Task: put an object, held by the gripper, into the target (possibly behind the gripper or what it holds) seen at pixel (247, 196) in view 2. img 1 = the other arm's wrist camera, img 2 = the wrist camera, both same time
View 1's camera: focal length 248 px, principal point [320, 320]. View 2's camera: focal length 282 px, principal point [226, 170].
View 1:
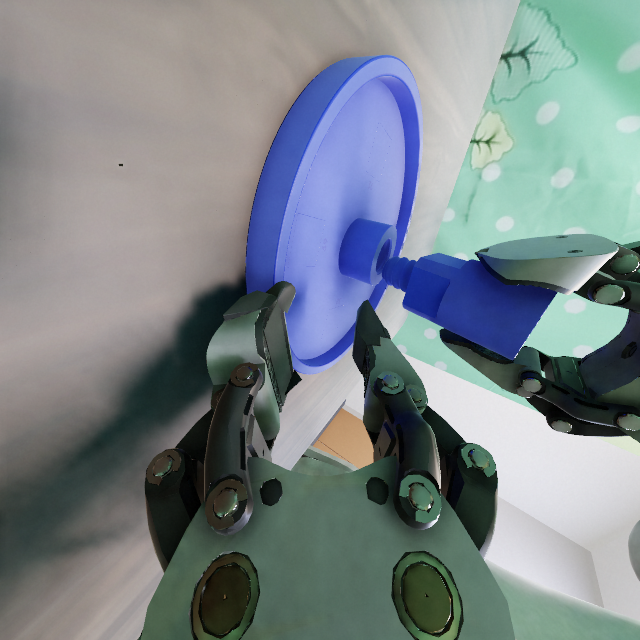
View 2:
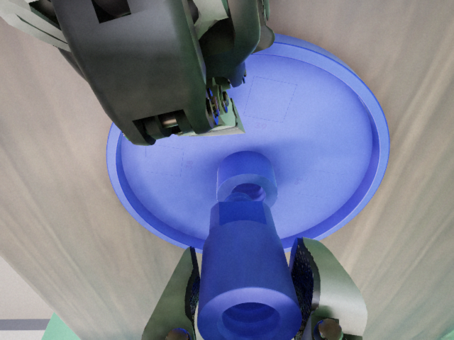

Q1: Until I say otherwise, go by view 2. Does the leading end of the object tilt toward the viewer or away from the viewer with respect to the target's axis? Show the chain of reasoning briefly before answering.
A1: If it were straight, the object would be seen about 47° from end-on
It's seen about 34° from end-on
Its tail end leans 47 - 34 = 13° toward the viewer, so its leading end points away from the viewer
So: away
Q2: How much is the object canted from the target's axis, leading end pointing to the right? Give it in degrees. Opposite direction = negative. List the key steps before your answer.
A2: Leading end at [237, 202]
50 mm back along its center line: [242, 253]
If it were straight, that would be at [240, 268]
The difference has a component of 3.2 px to the right
At about 1.83 px/mm, that's 3.2 / 1.83 = 1.7 mm
Its tail end leans asin(1.7 / 50) = 2° that way, so its leading end points to the left
So: -2
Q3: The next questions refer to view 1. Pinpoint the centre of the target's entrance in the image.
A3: [383, 257]
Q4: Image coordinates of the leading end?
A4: [388, 268]
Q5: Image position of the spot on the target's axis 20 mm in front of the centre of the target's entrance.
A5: [411, 264]
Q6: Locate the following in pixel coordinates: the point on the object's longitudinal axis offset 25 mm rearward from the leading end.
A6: [419, 280]
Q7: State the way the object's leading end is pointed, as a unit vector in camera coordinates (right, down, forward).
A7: [-0.67, -0.44, 0.60]
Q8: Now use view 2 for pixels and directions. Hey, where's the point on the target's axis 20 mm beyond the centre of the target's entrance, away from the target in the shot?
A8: [249, 218]
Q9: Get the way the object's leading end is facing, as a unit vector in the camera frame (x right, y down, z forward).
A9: [-0.02, -0.45, 0.89]
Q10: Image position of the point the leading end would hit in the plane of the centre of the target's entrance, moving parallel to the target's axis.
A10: [237, 196]
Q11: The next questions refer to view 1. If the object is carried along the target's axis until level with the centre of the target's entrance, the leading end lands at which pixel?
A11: [381, 266]
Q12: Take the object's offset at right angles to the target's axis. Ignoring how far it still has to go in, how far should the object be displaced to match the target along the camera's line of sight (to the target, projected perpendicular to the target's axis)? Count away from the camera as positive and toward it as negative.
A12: -2.3 mm
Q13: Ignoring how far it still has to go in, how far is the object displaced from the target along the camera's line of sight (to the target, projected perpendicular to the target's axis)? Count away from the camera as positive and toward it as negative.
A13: +2.3 mm
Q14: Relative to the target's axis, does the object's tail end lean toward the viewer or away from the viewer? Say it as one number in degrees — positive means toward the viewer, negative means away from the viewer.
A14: 14
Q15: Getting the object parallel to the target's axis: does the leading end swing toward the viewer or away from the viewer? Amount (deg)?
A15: 14° toward
